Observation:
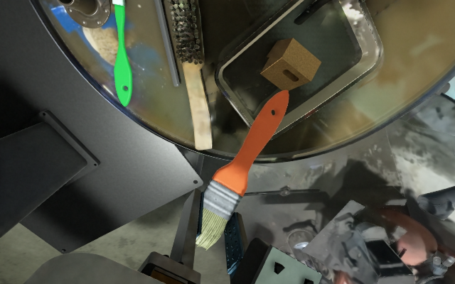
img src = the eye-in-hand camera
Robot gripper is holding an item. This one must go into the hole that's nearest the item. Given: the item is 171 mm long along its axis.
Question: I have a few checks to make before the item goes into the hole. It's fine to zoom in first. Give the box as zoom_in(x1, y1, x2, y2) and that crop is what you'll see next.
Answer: zoom_in(240, 30, 340, 130)
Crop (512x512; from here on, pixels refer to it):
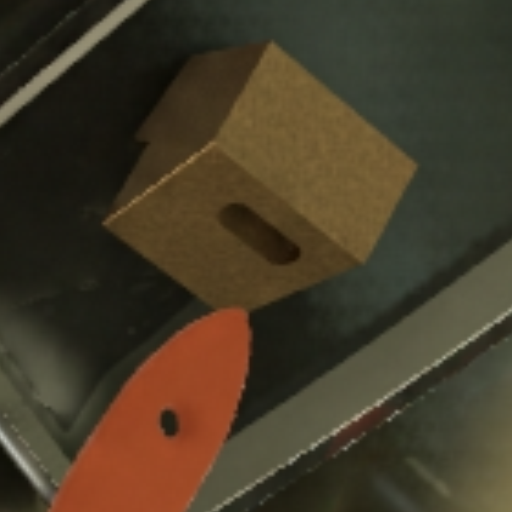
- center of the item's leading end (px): (236, 312)
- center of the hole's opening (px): (258, 235)
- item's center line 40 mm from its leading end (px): (131, 483)
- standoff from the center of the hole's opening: 15.4 mm
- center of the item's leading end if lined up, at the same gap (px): (222, 299)
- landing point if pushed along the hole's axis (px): (272, 248)
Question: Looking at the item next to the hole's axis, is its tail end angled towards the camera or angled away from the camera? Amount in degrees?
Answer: away, 2 degrees
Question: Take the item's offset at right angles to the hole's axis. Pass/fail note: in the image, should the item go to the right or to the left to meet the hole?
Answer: To the left
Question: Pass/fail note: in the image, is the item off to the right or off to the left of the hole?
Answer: Off to the right
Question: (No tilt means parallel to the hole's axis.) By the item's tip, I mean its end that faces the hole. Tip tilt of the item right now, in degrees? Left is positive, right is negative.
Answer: -2°
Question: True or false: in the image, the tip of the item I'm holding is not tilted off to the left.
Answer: True
